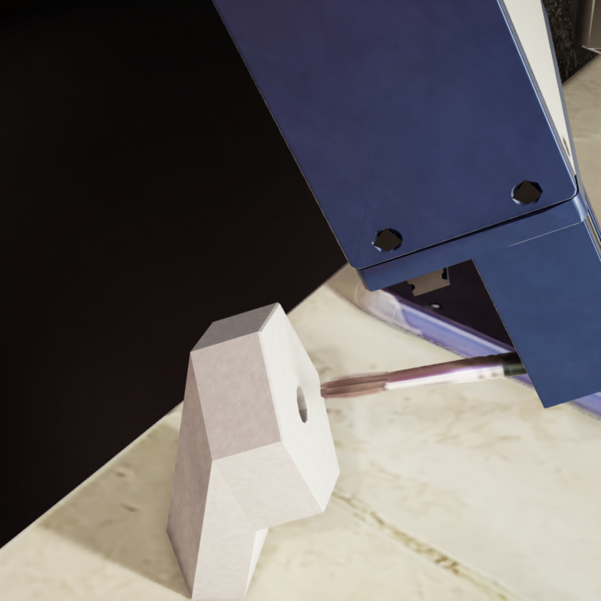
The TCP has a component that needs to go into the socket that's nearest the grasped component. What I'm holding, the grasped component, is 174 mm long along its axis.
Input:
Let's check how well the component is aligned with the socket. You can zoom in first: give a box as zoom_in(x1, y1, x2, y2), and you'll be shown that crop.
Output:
zoom_in(260, 310, 410, 460)
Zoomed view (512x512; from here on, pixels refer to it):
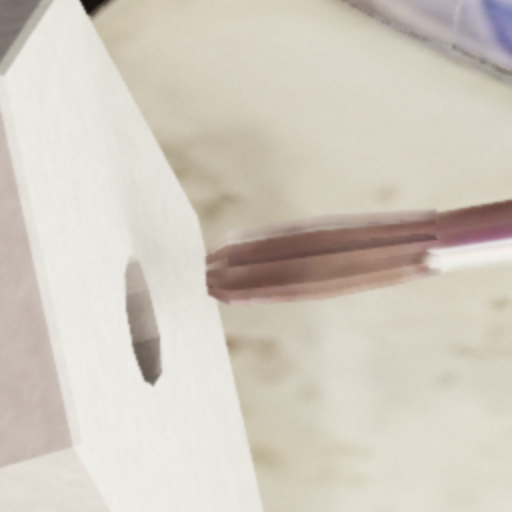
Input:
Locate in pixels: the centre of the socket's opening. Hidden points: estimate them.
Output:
(143, 323)
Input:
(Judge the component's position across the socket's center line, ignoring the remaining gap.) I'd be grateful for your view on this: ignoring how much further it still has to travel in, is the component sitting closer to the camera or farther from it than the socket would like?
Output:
farther
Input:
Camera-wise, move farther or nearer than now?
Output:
Nearer
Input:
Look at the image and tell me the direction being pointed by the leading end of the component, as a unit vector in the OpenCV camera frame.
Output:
[-0.98, 0.14, 0.13]
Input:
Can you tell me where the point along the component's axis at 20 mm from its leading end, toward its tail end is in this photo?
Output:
(479, 234)
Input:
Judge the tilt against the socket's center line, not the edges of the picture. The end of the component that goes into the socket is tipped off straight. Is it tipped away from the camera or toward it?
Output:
toward
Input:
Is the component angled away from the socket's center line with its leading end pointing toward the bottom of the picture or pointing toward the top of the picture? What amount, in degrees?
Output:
up, 8°
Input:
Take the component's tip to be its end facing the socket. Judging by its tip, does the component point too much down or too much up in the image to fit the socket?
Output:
up
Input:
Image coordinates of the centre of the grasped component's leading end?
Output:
(207, 272)
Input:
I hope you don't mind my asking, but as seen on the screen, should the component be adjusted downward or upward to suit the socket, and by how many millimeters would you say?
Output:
Downward, 2.2 mm
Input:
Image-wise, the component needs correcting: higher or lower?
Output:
Lower
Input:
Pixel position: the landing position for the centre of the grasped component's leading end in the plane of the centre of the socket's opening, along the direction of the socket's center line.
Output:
(145, 290)
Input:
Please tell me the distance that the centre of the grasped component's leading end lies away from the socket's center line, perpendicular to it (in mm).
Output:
4.1 mm
